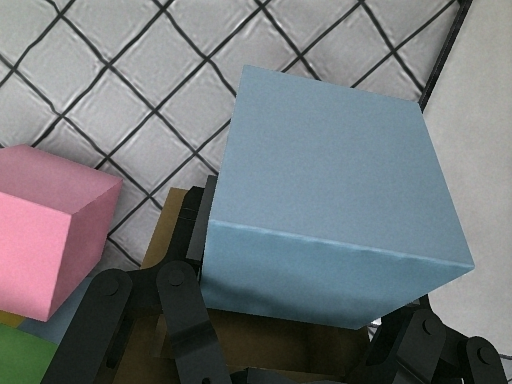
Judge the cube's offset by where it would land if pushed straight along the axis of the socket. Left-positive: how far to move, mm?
7.3 mm

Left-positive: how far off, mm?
-7.3 mm

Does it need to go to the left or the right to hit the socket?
left

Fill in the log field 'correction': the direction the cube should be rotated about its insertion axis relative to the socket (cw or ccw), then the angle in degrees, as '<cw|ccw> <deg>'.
ccw 2

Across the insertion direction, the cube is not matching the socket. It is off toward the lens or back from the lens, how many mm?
Back from the lens, 19.0 mm.

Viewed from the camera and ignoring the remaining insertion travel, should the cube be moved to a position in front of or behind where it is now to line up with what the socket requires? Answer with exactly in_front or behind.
in_front

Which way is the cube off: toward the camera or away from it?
Away from the camera, 19.0 mm.

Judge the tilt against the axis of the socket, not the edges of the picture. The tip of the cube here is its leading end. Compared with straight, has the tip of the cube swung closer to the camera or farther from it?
farther
